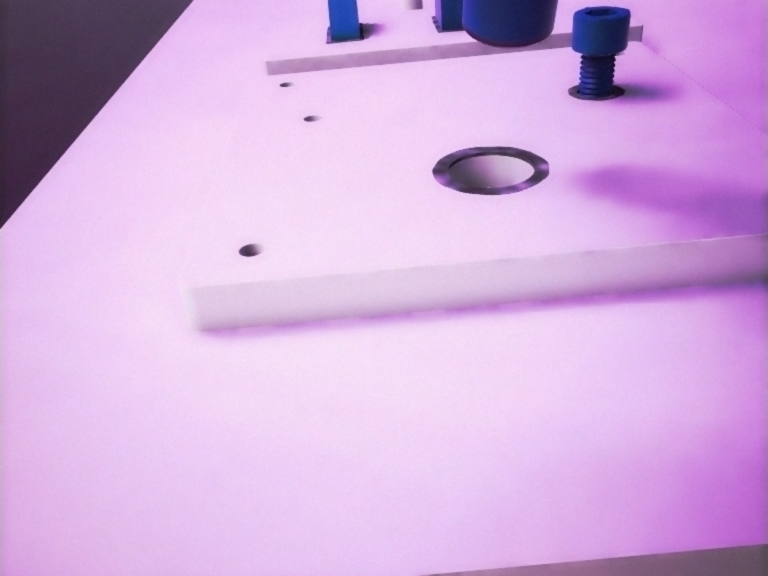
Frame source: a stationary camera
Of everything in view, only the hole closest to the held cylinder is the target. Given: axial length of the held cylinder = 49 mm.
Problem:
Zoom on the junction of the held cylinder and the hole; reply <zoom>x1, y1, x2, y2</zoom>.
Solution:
<zoom>350, 0, 690, 340</zoom>
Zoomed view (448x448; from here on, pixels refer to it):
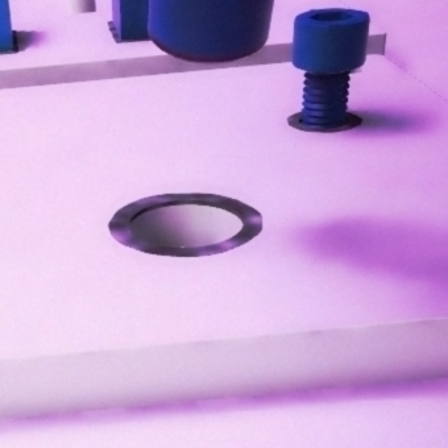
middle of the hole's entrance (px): (185, 222)
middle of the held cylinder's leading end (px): (207, 34)
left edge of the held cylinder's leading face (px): (147, 32)
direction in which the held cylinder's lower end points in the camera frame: [0.03, 0.66, 0.75]
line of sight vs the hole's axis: 66 degrees
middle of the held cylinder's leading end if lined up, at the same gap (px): (185, 34)
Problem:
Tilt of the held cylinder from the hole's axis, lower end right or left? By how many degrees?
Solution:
left, 5 degrees
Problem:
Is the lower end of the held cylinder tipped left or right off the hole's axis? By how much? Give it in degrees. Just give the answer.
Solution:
left, 5 degrees
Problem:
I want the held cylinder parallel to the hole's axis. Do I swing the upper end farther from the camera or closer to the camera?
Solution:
farther
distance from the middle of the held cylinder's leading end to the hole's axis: 2.8 mm
